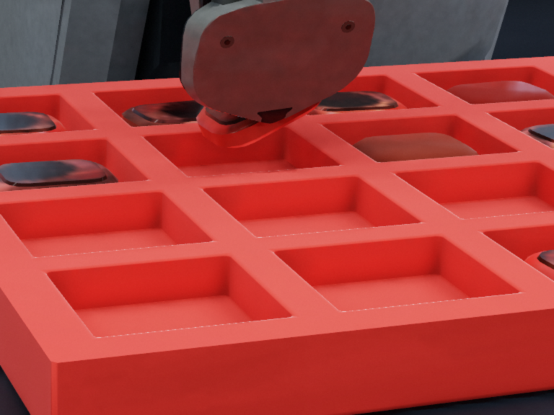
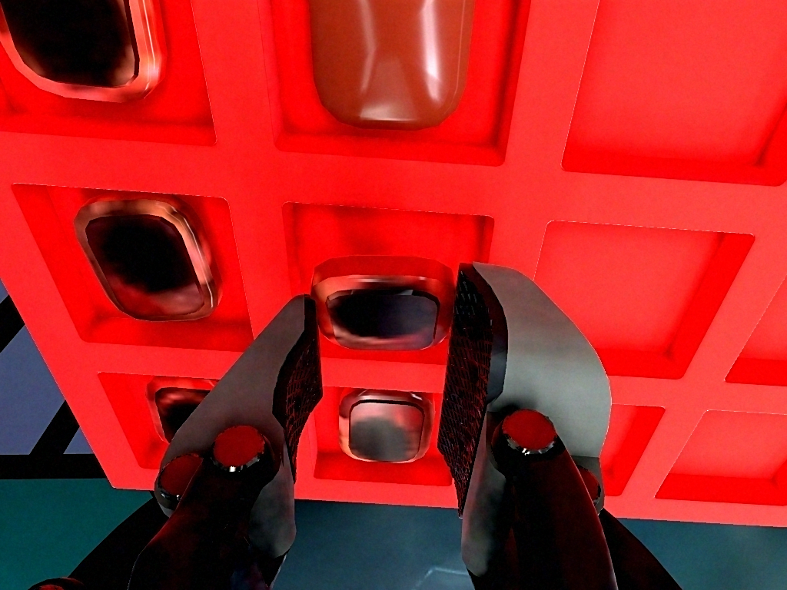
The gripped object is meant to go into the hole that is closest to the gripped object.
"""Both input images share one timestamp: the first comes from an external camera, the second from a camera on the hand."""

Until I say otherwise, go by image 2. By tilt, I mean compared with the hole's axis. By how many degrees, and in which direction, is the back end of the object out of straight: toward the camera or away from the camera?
24°, away from the camera
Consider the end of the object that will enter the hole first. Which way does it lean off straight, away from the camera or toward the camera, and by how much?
Toward the camera, 24°
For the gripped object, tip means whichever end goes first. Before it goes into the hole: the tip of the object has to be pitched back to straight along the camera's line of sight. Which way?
Away from the lens
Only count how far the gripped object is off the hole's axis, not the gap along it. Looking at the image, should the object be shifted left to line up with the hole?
No
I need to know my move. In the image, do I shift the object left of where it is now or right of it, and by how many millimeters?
Right of it, 0.6 mm
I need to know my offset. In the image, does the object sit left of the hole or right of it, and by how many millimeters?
Left of it, 0.6 mm
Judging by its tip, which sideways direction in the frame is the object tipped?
Left
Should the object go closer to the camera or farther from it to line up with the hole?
Farther
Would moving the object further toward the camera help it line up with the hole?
No
